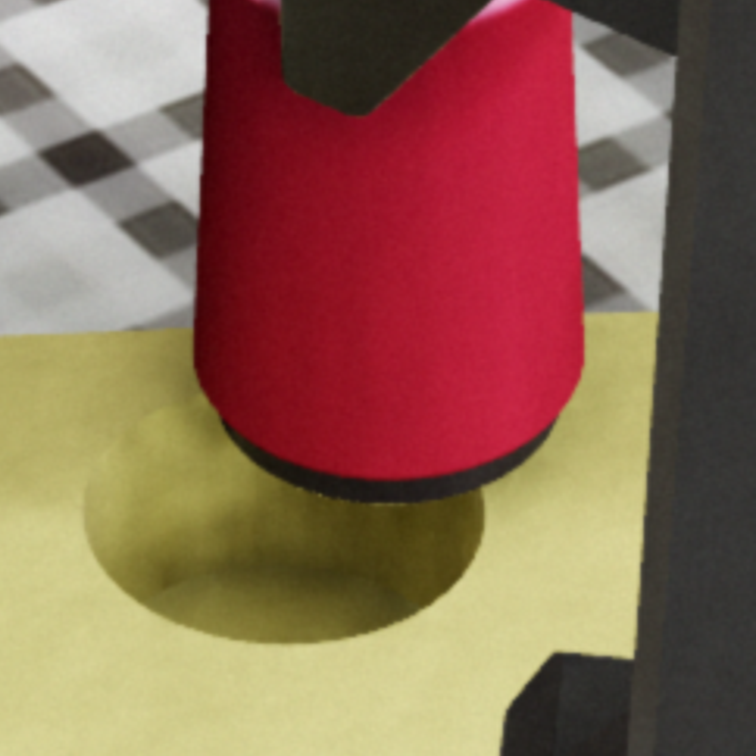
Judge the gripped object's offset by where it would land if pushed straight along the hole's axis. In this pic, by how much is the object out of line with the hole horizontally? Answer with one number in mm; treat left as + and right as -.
-13.0 mm
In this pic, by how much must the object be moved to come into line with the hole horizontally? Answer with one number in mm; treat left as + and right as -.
+13.0 mm
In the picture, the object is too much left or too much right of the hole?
Too much right
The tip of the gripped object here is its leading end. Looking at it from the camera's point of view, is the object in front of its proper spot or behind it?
behind
